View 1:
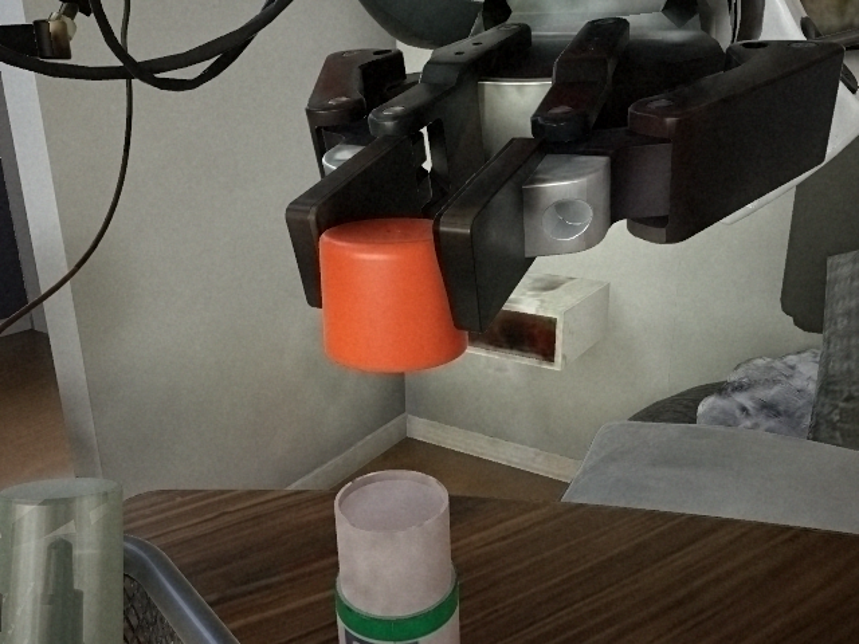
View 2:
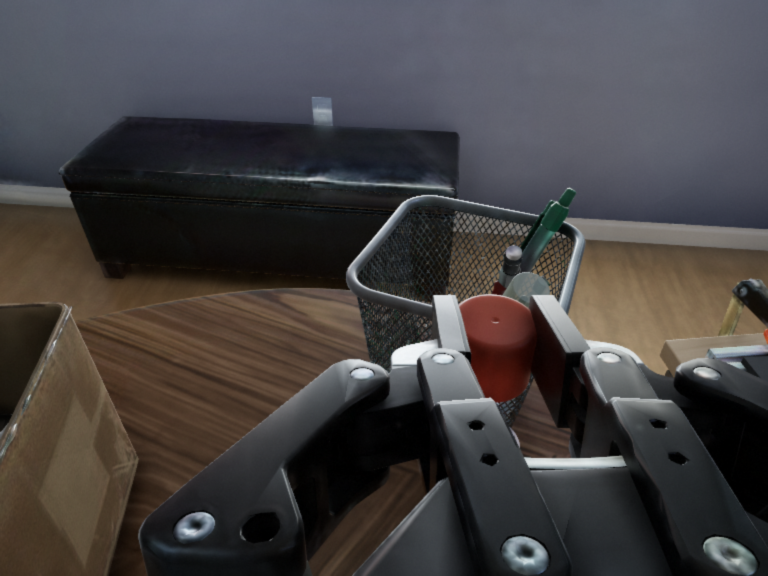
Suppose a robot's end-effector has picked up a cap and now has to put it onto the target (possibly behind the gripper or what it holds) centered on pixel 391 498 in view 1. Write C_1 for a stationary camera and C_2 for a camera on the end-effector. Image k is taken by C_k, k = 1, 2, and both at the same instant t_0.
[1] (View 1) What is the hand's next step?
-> Move the cap 2.6 mm left and 3.4 mm farther from the camera. Then guide it straight on.
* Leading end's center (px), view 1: [396, 345]
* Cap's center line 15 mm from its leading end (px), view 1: [394, 266]
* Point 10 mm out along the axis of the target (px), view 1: [389, 455]
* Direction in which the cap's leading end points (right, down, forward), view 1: [0.02, 0.95, 0.31]
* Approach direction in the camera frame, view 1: [0.03, 0.95, 0.31]
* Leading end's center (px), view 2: [487, 371]
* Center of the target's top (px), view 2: [486, 442]
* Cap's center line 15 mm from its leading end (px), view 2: [492, 336]
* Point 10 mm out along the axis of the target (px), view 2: [490, 424]
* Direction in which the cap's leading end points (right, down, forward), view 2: [0.00, 0.78, 0.62]
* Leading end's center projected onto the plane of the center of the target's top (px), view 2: [474, 438]
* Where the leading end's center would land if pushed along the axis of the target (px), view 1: [405, 507]
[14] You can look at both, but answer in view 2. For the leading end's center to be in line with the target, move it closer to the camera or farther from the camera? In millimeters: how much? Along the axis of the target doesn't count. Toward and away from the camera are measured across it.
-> 0.4 mm closer
